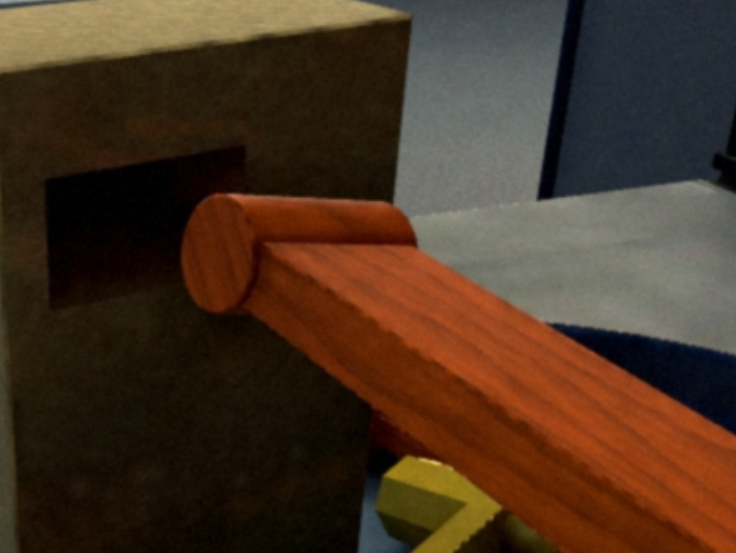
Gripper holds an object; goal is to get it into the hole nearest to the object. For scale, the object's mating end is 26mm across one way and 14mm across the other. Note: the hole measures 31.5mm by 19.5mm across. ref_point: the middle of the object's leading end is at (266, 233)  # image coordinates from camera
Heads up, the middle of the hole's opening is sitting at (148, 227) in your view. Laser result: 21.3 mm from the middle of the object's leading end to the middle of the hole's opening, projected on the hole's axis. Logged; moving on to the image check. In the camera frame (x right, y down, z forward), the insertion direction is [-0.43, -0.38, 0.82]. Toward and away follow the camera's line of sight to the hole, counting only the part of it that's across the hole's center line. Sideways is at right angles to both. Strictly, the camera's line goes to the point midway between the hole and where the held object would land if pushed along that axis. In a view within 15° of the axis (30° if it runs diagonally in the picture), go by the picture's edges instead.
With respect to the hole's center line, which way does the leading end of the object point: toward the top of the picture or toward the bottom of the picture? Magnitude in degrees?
up, 3°

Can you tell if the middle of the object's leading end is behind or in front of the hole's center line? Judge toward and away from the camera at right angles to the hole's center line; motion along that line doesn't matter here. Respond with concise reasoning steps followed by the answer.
Leading end at (266, 233), hole at (148, 227)
Gap along the axis ≈ 21.3 mm
Pushed straight in, it lands at (182, 185)
Its miss has a component of 6.4 px away from the viewer
Scale that way ≈ 5.78 px/mm
Offset = 6.4 / 5.78 = 1.1 mm
Answer: behind

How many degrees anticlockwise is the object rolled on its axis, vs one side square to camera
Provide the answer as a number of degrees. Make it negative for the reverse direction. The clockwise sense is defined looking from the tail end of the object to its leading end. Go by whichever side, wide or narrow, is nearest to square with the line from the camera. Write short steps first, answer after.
Across its leading end, its midline runs from (257, 264) to (276, 201)
Square to the camera, that would run from (247, 261) to (286, 204)
So it's rolled about 24° anticlockwise
Answer: 24

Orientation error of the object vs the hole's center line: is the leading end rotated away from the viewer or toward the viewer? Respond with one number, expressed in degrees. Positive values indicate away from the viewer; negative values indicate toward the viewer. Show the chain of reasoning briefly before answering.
Leading end at (266, 233)
50 mm back along its center line: (580, 442)
If it were straight, that would be at (573, 409)
The difference has a component of 26.4 px away from the viewer
At about 6.44 px/mm, that's 26.4 / 6.44 = 4.1 mm
Its tail end leans asin(4.1 / 50) = 5° that way, so its leading end points toward the viewer
Answer: -5

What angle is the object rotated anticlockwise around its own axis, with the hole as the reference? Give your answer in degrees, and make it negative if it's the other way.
-13
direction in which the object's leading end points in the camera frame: [-0.46, -0.45, 0.76]
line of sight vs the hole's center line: 35°
